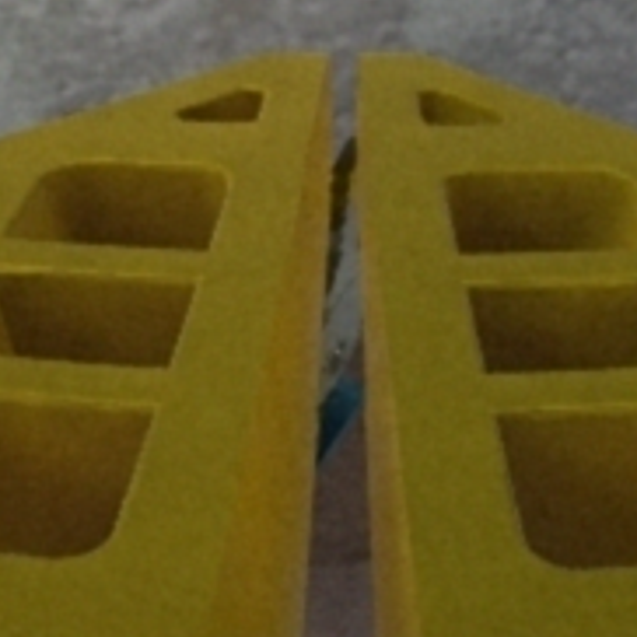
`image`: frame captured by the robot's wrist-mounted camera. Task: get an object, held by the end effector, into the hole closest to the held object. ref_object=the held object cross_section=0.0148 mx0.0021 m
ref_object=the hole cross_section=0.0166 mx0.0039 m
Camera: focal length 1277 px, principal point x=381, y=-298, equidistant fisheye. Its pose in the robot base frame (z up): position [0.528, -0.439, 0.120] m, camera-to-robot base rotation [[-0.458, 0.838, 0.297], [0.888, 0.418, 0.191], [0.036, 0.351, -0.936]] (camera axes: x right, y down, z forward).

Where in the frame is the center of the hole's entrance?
x=309, y=444
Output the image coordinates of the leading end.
x=321, y=385
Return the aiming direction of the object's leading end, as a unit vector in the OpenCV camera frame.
[-0.11, 0.92, 0.37]
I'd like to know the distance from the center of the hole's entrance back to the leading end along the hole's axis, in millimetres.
13.9
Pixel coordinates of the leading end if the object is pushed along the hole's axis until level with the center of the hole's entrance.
x=307, y=467
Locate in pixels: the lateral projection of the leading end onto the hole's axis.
x=323, y=362
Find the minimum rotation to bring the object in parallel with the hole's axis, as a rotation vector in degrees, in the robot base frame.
[0, -1, -1]
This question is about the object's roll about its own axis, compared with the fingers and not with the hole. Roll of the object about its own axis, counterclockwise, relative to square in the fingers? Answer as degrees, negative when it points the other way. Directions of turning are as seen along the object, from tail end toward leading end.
-25
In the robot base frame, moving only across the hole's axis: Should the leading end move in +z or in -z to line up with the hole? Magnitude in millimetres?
3.0 mm -z
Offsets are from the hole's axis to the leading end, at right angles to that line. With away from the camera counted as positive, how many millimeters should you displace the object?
3.0 mm
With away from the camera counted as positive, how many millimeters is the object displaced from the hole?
-3.0 mm
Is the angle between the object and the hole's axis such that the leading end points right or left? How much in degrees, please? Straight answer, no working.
1° right
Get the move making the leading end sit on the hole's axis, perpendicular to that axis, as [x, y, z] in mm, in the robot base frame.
[-0.1, 0.1, -3.0]
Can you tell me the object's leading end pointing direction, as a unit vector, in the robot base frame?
[0.93, 0.35, -0.02]
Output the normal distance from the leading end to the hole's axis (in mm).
3.0
